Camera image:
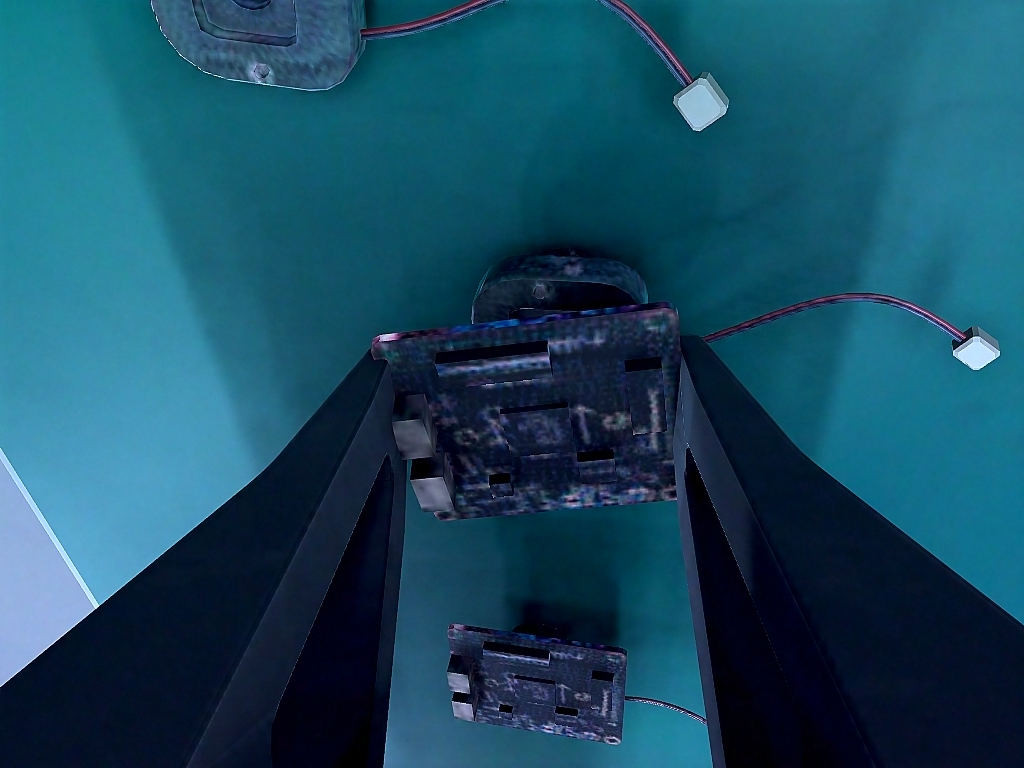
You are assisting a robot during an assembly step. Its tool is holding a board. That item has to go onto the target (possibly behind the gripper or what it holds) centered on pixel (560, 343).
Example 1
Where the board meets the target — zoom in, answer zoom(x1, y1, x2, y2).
zoom(270, 150, 700, 580)
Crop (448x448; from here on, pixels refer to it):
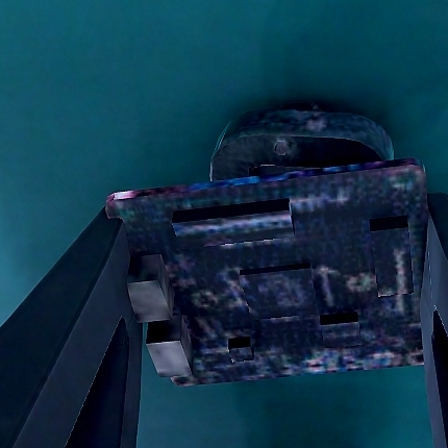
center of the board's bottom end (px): (283, 278)
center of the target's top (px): (302, 202)
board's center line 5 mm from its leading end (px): (284, 307)
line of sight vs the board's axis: 48 deg
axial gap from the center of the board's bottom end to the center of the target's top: 15.2 mm
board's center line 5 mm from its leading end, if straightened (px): (277, 306)
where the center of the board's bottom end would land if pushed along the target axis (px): (301, 202)
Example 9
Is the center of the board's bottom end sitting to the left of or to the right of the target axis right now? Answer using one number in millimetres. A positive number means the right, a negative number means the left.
-0.1
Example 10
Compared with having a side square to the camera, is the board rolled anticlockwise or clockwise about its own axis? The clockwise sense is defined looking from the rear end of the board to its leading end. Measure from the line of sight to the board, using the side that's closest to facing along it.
anticlockwise
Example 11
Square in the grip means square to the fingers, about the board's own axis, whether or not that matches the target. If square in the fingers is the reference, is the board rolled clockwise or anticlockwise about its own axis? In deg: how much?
6 deg anticlockwise
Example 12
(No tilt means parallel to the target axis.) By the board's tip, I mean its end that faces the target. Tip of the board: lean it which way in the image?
Right
